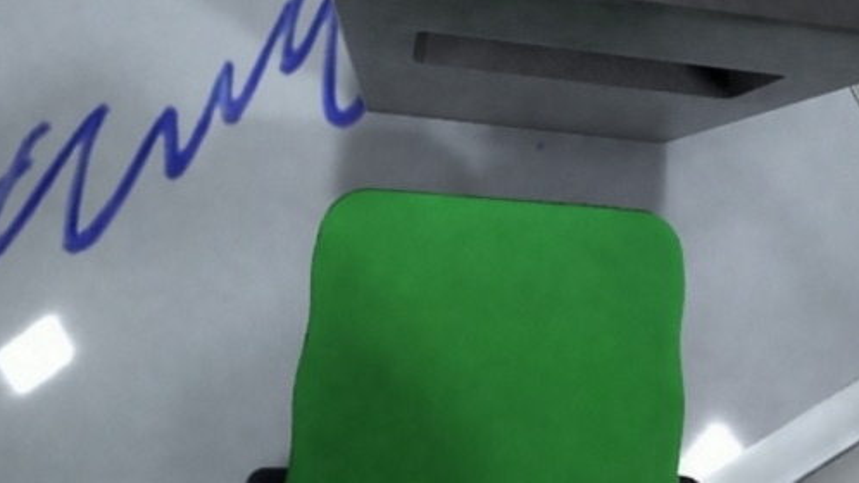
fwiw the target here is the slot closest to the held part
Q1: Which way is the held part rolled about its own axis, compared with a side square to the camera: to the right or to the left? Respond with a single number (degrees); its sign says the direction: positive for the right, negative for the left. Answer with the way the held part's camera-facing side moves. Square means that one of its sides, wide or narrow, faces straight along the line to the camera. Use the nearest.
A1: 7
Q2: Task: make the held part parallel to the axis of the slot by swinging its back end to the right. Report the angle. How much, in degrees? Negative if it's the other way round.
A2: -1
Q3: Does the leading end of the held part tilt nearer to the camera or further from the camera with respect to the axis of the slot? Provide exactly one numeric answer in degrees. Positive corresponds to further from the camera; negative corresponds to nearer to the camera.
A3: -1
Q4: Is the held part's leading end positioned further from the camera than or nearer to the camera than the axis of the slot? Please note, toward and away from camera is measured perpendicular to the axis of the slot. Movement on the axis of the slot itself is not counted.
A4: further
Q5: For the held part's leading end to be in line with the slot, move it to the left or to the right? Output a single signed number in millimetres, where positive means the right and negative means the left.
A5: 12.9
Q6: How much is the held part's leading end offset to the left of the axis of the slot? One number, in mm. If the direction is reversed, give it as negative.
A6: 12.9
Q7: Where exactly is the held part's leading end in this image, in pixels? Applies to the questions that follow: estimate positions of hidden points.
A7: [502, 196]
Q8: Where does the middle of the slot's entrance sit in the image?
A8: [590, 68]
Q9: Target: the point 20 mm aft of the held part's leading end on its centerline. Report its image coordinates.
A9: [493, 330]
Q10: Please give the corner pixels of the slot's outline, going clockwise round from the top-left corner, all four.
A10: [415, 30], [791, 76], [729, 99], [412, 62]
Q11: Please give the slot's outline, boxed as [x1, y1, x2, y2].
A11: [412, 30, 791, 99]
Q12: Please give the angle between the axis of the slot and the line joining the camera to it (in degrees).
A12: 77
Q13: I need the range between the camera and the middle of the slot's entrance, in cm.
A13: 12.4 cm
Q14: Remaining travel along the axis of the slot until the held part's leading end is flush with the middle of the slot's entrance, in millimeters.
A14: 21.6 mm
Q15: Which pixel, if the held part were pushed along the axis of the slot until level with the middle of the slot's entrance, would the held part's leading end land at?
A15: [514, 68]
